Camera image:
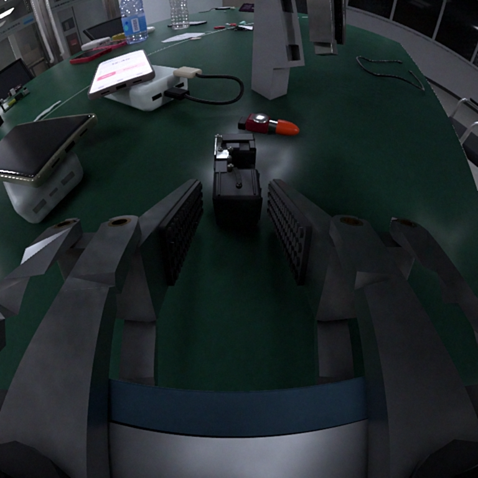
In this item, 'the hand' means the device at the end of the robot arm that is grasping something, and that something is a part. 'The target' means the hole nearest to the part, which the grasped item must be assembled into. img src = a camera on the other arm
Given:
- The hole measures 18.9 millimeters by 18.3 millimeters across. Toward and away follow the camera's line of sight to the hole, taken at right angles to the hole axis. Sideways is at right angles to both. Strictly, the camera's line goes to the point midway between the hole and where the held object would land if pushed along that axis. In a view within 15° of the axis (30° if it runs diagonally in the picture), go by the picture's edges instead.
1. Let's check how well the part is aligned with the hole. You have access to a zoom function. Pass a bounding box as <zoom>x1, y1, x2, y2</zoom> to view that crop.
<zoom>260, 10, 360, 110</zoom>
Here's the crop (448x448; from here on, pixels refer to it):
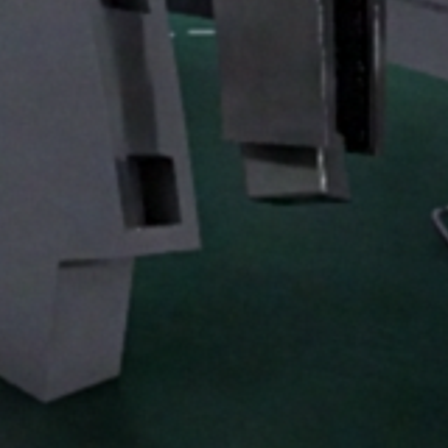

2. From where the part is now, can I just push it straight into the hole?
No. Tilt the part's tail end 4° toward the bottom of the picture and 4° to the near side, pivoting on its leading end. Turn it 5° counterclockwise, as seen from its tail end. Move the part 3.9 mm toward the bottom of the picture and 5.1 mm to the far side. Then guide it straight in.

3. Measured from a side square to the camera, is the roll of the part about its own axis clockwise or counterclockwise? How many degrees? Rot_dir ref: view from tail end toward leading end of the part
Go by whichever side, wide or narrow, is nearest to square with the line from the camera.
Clockwise, 9°

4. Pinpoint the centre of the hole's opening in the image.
(155, 190)

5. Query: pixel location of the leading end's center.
(258, 169)

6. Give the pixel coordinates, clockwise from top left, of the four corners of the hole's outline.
(125, 154), (173, 154), (182, 225), (136, 229)

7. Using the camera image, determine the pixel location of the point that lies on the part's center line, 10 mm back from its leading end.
(303, 165)

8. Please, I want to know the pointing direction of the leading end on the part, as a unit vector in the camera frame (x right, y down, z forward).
[-0.71, -0.31, 0.63]

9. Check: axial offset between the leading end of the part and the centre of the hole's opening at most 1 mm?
No

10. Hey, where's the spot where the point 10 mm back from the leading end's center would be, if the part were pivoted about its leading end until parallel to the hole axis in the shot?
(301, 168)

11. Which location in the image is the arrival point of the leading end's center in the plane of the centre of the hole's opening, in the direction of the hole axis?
(140, 176)

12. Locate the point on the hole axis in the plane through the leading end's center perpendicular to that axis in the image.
(272, 186)
